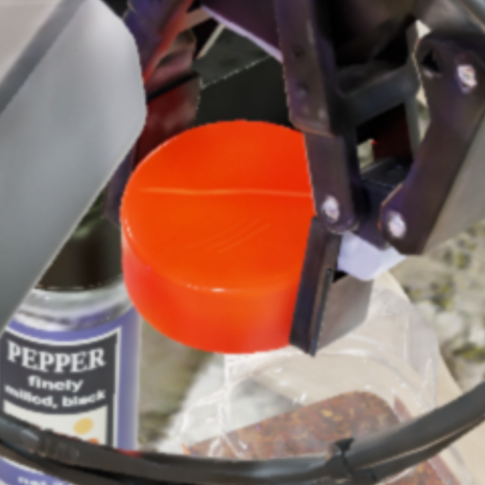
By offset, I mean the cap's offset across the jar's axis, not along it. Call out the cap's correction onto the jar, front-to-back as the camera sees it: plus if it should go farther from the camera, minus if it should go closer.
-19.9 mm
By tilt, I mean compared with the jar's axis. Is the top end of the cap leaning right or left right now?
Left
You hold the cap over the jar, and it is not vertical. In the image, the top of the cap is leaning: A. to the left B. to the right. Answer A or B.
A
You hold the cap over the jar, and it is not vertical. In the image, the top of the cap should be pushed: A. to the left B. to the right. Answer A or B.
B
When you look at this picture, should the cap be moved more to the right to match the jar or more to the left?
right
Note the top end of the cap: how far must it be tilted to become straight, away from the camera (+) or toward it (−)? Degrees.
5°
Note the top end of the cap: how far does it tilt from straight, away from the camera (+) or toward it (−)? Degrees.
-5°
